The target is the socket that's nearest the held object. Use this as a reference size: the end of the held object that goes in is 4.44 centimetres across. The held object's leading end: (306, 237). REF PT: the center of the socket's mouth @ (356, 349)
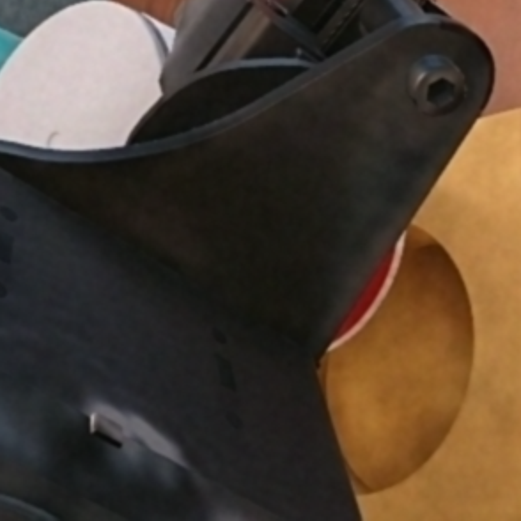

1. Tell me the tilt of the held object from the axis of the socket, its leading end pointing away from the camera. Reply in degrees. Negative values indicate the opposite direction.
5
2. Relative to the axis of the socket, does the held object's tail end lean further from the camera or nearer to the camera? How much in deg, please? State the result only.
Nearer, 5°
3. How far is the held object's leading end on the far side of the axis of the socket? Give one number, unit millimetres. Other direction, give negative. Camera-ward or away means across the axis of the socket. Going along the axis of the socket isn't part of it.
8.9
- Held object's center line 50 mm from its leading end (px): (103, 160)
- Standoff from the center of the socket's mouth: 12.1 mm
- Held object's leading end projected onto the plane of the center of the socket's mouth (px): (349, 253)
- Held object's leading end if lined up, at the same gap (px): (311, 335)
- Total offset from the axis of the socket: 18.4 mm
